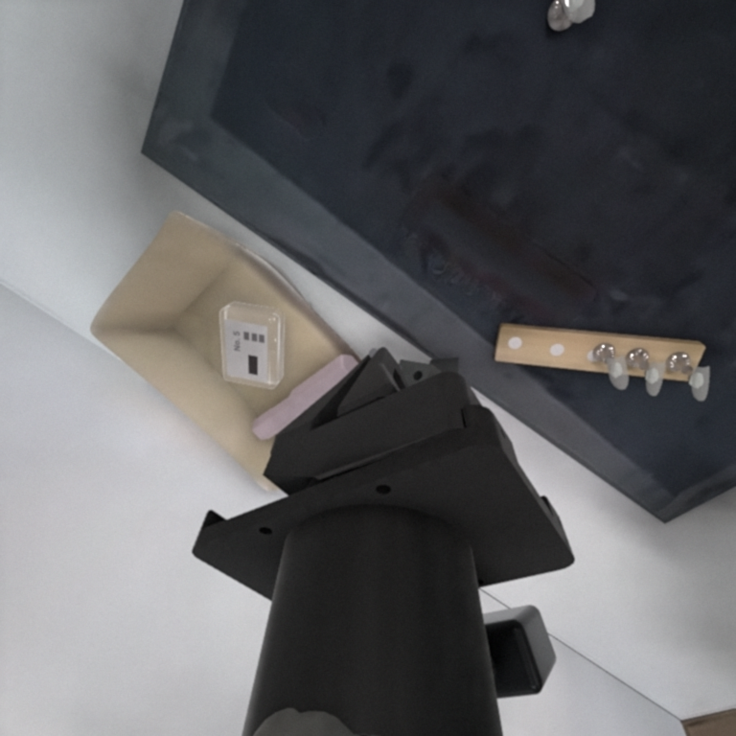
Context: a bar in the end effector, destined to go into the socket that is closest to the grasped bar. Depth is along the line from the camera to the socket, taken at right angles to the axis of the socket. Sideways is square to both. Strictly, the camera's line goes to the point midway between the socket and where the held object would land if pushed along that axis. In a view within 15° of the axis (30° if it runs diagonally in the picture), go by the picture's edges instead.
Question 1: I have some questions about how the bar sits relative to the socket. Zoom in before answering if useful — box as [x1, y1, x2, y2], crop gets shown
[370, 310, 470, 410]
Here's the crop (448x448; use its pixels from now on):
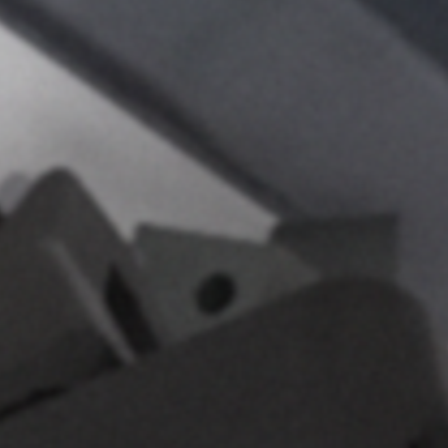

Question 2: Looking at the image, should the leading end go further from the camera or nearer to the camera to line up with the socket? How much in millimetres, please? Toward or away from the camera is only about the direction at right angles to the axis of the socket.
Nearer, 5 mm

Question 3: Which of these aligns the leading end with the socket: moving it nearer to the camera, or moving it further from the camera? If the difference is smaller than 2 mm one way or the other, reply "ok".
Nearer

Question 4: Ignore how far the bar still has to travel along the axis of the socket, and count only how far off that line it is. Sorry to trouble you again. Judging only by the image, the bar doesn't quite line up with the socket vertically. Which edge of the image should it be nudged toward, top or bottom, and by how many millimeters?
Top, 4 mm

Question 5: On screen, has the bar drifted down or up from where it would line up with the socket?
Down

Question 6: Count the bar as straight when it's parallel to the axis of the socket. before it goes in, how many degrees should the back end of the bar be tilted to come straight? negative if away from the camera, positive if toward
-7°

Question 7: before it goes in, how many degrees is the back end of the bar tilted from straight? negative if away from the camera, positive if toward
+7°
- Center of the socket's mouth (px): (215, 294)
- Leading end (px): (125, 267)
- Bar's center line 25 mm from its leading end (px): (20, 198)
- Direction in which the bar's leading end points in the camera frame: [0.51, 0.31, 0.80]
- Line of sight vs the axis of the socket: 38°
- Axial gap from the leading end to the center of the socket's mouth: 10 mm
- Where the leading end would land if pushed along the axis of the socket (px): (170, 297)
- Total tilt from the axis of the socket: 7°
